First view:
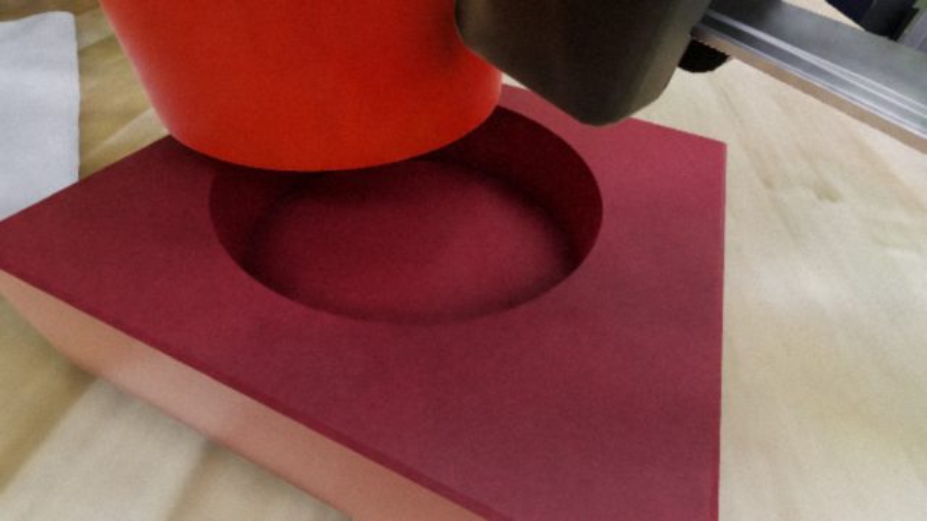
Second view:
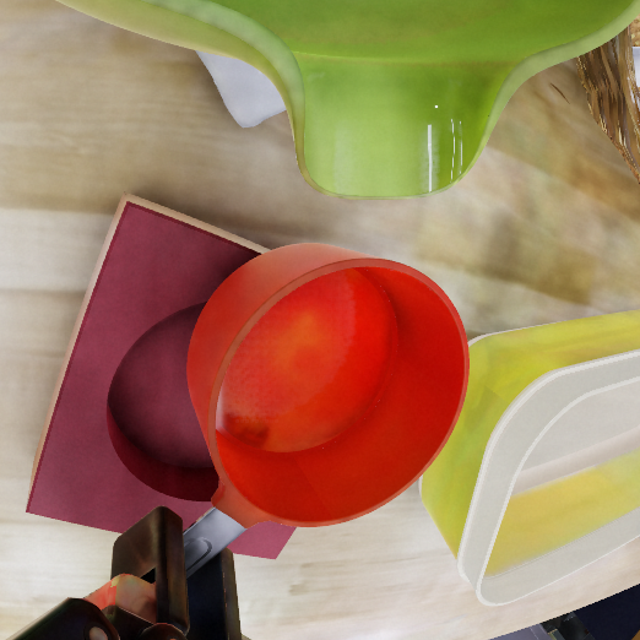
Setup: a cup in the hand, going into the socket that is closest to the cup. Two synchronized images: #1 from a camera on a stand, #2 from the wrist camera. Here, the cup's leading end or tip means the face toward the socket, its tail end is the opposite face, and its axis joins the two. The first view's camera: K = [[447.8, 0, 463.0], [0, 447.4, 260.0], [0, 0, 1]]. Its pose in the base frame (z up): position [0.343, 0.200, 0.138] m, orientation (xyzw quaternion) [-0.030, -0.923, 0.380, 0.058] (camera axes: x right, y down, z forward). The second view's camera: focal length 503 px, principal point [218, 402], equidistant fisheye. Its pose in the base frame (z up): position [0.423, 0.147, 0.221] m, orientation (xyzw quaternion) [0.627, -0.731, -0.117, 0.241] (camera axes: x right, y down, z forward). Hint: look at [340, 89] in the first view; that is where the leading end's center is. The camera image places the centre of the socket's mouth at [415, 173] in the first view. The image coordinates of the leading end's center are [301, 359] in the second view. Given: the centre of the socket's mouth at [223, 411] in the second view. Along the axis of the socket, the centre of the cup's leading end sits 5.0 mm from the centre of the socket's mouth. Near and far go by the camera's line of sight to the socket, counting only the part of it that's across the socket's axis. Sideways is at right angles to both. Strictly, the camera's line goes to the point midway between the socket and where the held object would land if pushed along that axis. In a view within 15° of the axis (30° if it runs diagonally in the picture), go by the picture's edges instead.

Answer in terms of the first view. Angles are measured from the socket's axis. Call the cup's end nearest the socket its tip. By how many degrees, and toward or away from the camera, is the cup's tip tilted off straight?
3 degrees, toward the camera.
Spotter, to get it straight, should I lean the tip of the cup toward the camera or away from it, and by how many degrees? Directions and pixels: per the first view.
Away from the camera, 3°
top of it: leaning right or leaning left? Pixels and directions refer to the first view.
left
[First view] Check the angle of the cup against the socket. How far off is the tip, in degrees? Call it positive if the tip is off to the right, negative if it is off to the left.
+3°
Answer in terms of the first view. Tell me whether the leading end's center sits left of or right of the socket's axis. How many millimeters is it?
14.3 mm left
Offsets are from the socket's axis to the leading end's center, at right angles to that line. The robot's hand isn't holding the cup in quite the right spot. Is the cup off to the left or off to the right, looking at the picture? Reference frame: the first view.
It's off to the left.
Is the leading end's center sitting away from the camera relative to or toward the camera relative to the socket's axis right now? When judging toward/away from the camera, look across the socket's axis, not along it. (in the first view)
away
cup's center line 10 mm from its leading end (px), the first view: [333, 41]
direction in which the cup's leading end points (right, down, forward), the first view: [-0.03, 0.73, 0.68]
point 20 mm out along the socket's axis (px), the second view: [238, 446]
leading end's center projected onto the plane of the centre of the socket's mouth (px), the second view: [295, 352]
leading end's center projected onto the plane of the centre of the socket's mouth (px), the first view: [342, 111]
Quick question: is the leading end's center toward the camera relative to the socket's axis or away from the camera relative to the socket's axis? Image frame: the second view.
toward
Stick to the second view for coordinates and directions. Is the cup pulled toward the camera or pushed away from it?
pulled
